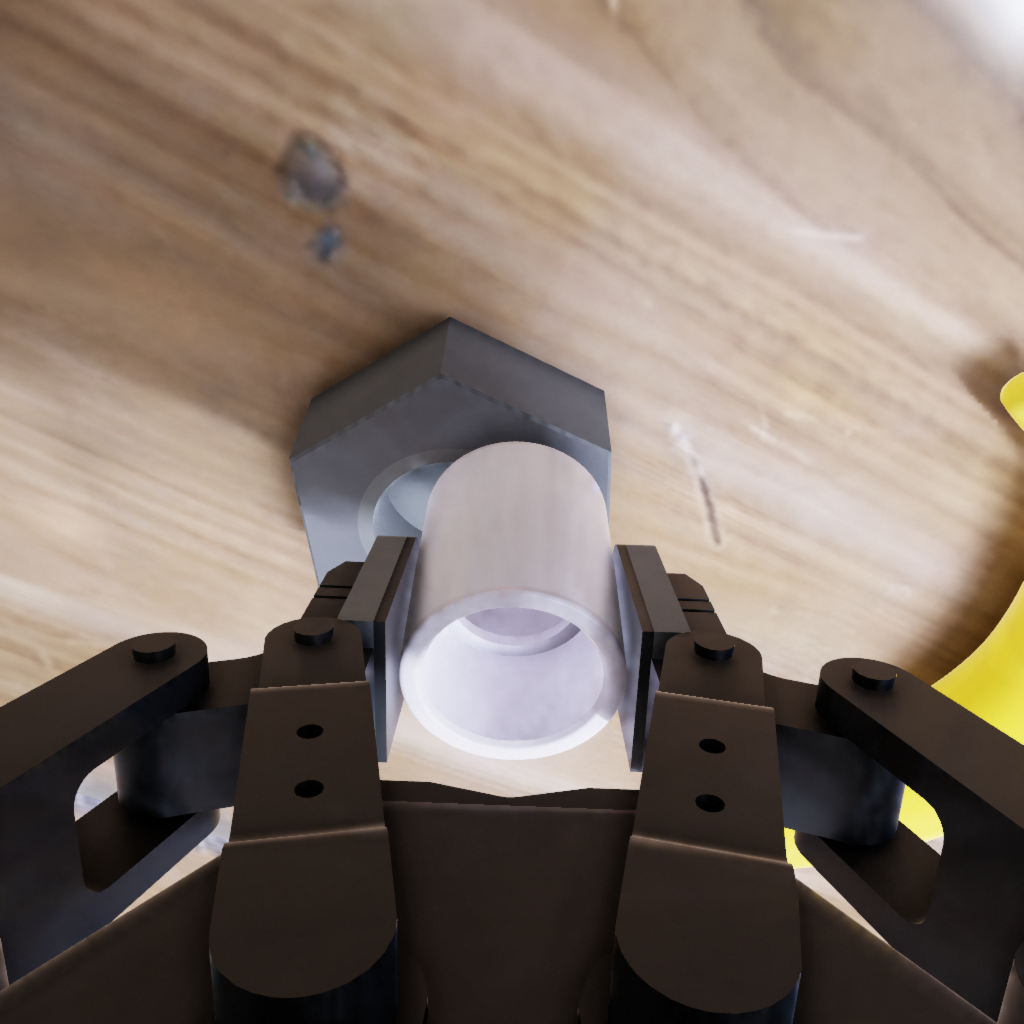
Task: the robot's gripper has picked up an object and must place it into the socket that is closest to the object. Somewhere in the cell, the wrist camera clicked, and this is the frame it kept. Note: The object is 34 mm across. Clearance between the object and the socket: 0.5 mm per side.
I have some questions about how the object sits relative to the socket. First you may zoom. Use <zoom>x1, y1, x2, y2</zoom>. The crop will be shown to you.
<zoom>320, 190, 900, 770</zoom>
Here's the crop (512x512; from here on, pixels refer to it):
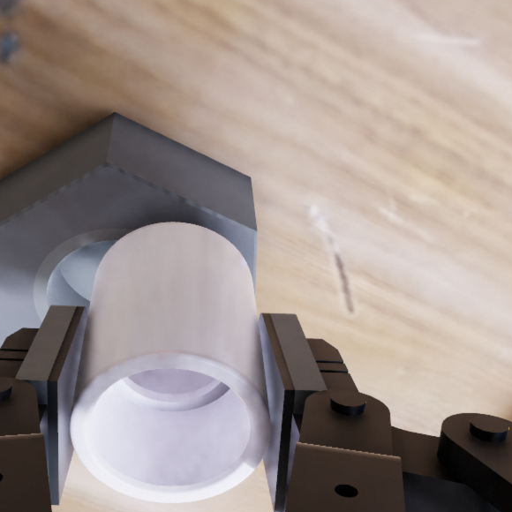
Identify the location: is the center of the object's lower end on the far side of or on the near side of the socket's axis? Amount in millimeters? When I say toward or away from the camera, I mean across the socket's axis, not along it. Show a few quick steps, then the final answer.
Leading end at [173, 290], socket at [120, 300]
Gap along the axis ≈ 14.0 mm
Pushed straight in, it lands at [174, 252]
Its miss has a component of 51.7 px to the near side
Scale that way ≈ 3.41 px/mm
Offset = 51.7 / 3.41 = 15.2 mm
Answer: Near side, 15.2 mm
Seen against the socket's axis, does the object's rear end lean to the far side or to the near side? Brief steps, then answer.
Leading end at [173, 290]
30 mm back along its center line: [171, 381]
If it were straight, that would be at [170, 392]
The difference has a component of 10.2 px to the near side
At about 3.88 px/mm, that's 10.2 / 3.88 = 2.6 mm
Its rear end leans asin(2.6 / 30) = 5° that way, so its leading end points to the far side
Answer: Near side
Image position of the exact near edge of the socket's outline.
[122, 240]
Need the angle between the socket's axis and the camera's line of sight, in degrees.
39°
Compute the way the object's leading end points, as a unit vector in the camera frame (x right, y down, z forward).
[0.02, -0.54, 0.84]
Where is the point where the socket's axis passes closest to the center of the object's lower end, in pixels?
[115, 339]
